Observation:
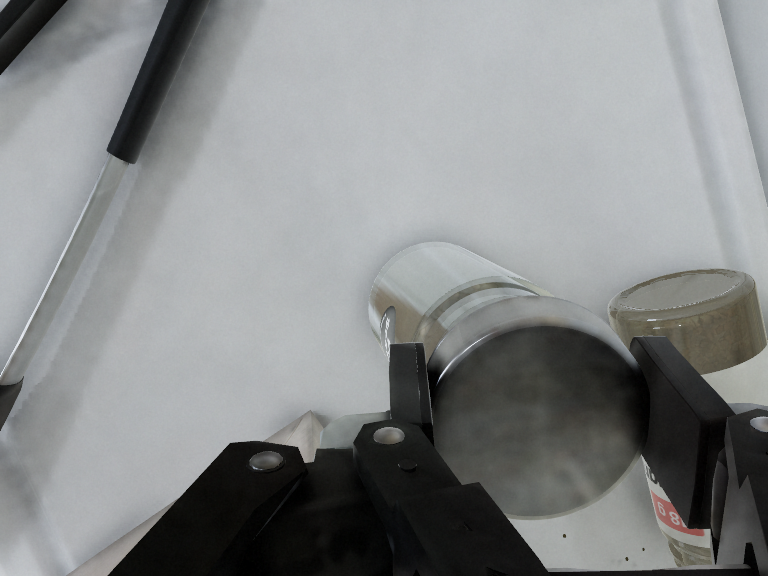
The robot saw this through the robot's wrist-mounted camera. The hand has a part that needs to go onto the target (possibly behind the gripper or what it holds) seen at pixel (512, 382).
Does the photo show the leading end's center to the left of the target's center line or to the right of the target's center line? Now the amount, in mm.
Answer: right, 0.3 mm
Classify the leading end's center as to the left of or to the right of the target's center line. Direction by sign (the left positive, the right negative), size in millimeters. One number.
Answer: -0.3
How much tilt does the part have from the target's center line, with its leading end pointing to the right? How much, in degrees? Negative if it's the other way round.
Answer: 7
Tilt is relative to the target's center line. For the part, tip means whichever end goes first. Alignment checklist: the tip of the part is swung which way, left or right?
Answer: right
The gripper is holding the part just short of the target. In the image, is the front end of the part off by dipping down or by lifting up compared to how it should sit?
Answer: up
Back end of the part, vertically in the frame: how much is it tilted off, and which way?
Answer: 9°, down
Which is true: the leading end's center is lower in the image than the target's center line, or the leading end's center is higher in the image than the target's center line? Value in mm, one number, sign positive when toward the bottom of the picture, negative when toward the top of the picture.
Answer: 0.2
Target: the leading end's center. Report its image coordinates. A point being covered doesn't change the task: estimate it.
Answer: (526,395)
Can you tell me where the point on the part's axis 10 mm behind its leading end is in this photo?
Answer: (536,418)
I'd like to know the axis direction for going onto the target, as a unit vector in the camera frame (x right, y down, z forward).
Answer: [-0.14, -0.16, 0.98]
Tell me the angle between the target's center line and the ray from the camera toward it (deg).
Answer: 23°
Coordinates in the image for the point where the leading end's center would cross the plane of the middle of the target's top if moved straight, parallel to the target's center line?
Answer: (513,382)
